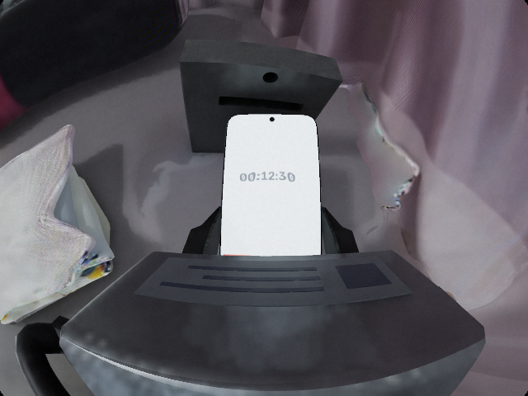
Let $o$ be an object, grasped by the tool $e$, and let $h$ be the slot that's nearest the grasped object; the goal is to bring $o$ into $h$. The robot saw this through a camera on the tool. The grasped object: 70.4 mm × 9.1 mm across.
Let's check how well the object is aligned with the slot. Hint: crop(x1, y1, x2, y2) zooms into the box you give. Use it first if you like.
crop(130, 60, 380, 310)
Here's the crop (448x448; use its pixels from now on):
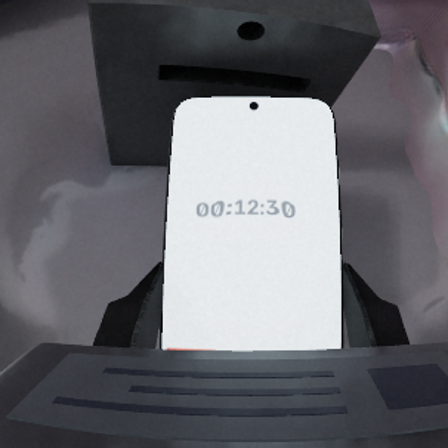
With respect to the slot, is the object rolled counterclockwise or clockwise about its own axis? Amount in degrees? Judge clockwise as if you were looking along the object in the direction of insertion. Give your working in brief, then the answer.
Across its leading end, its midline runs from (187, 100) to (320, 101)
Matched to the slot, that would run from (186, 92) to (316, 109)
So it's rolled about 14° counterclockwise
Final answer: Counterclockwise, 14°
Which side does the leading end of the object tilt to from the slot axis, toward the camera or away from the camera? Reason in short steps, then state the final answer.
If it were straight, the object would be seen about 54° from end-on
It's seen about 59° from end-on
Its tail end leans 59 - 54 = 5° away from the camera, so its leading end points toward the camera
Final answer: Toward
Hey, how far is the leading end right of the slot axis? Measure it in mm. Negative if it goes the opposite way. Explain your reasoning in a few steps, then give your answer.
Leading end at (253, 99), slot at (235, 77)
Gap along the axis ≈ 16.4 mm
Pushed straight in, it lands at (251, 71)
Its miss has a component of 16.3 px right
Scale that way ≈ 2.15 px/mm
Offset = 16.3 / 2.15 = 7.6 mm
Final answer: 7.6
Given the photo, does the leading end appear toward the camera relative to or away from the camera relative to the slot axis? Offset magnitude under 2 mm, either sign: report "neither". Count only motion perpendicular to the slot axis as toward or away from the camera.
Toward
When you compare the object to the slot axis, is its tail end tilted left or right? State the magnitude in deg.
Left, 4°
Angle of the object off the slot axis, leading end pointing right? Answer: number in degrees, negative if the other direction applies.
4
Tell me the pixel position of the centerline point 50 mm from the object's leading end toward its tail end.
(253, 207)
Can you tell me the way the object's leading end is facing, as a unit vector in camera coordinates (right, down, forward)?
[0.02, -0.98, 0.18]
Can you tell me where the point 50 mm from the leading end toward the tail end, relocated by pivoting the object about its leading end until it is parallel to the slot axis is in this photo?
(261, 204)
